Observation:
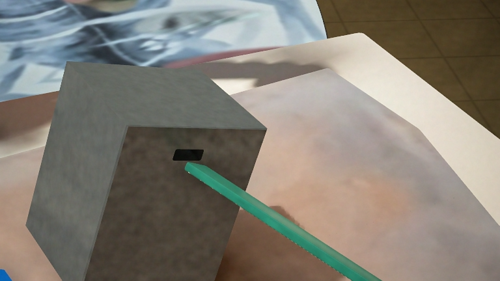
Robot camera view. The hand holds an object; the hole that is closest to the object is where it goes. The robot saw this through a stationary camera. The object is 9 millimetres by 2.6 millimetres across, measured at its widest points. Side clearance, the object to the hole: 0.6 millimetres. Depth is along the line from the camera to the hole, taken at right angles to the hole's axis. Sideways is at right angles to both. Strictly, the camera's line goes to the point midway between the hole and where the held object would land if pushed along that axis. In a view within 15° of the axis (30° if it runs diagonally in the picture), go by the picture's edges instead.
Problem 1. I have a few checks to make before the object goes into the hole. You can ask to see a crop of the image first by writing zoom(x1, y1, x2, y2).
zoom(150, 120, 270, 240)
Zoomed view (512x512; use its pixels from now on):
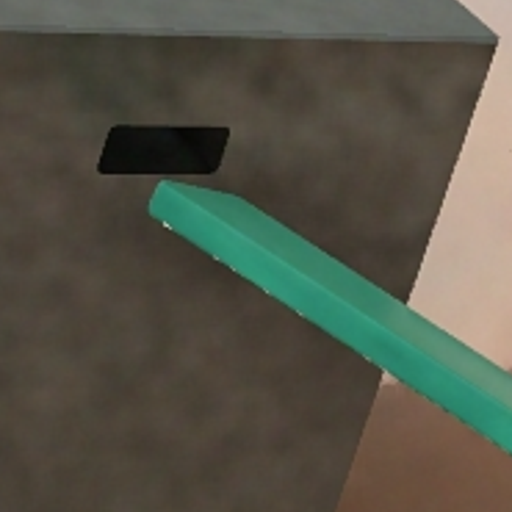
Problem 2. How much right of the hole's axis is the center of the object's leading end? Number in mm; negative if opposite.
-1.3
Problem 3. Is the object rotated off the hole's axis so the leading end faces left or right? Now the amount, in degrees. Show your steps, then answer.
Leading end at x=186, y=199
20 mm back along its center line: x=389, y=333
If it were straight, that would be at x=332, y=350
The difference has a component of 52.8 px right
At about 15.01 px/mm, that's 52.8 / 15.01 = 3.5 mm
Its tail end leans asin(3.5 / 20) = 10° that way, so its leading end points left
Answer: Left, 10°
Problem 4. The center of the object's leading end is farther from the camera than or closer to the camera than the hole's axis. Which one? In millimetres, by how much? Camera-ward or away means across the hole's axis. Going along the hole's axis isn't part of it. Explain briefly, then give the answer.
Leading end at x=186, y=199, hole at x=164, y=150
Gap along the axis ≈ 3.8 mm
Pushed straight in, it lands at x=159, y=172
Its miss has a component of 13.0 px farther from the camera
Scale that way ≈ 10.32 px/mm
Offset = 13.0 / 10.32 = 1.3 mm
Answer: Farther, 1.3 mm
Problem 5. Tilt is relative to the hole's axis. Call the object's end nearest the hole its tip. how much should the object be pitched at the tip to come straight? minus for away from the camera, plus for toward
-10°
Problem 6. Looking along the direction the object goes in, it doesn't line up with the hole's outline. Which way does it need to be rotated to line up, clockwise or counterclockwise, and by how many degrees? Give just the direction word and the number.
counterclockwise 15
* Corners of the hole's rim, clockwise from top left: x=110, y=125, x=232, y=126, x=217, y=174, x=95, y=174
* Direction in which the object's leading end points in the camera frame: [-0.71, -0.43, 0.55]
